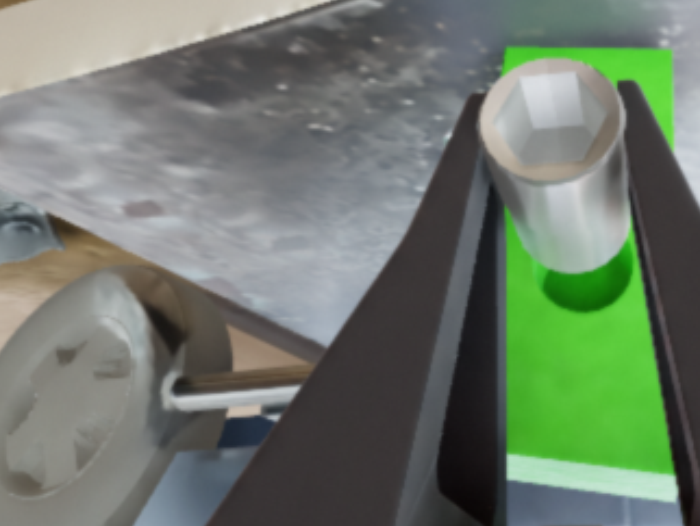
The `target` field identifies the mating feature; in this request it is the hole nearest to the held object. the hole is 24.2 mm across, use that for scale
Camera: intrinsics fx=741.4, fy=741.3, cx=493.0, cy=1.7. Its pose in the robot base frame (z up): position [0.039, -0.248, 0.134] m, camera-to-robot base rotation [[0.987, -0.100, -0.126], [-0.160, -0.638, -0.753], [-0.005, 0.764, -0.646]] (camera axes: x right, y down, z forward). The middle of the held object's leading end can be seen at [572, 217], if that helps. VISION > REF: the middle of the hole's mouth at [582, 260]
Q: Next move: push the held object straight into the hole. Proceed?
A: No. Move the held object 7.1 mm further from the camera. Then slide it straight in.
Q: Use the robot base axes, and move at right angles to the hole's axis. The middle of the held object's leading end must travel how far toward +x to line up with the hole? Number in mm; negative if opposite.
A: -0.5
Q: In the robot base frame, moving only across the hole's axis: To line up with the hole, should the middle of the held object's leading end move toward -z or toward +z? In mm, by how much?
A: -z, 7.1 mm
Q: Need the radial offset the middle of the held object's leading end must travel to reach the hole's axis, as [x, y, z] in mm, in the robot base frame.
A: [-0.5, 0.0, -7.1]
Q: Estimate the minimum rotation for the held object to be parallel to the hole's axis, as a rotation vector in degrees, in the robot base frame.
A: [0, 0, -1]
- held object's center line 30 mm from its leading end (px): [555, 141]
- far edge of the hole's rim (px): [573, 212]
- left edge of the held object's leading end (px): [516, 227]
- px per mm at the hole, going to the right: 4.2
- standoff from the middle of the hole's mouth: 40.4 mm
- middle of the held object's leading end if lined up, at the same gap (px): [567, 183]
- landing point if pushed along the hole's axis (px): [586, 290]
